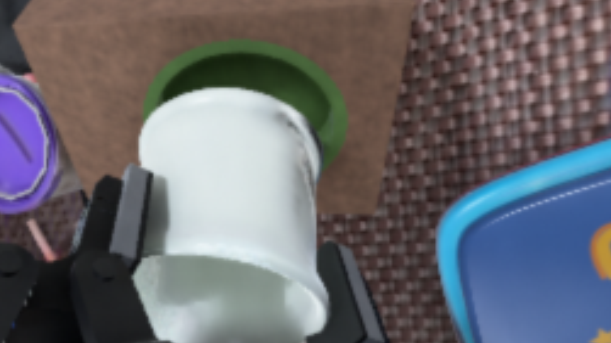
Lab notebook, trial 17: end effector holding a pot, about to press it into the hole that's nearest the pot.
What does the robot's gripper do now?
Swing the pot's tail end 4° to the near side, pivoting on its leading end. Shift the pot 3.3 mm right. Then push it straight in.
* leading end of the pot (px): [229, 154]
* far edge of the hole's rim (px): [234, 188]
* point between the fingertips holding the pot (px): [229, 231]
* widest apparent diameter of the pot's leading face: 181 px
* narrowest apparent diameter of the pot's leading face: 121 px
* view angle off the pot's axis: 48°
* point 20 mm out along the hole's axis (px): [237, 166]
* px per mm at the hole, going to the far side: 2.0
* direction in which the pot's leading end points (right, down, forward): [0.14, -0.78, 0.61]
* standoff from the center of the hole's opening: 15.1 mm
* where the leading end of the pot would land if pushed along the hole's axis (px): [233, 127]
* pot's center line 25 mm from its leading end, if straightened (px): [222, 207]
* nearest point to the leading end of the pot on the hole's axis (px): [238, 156]
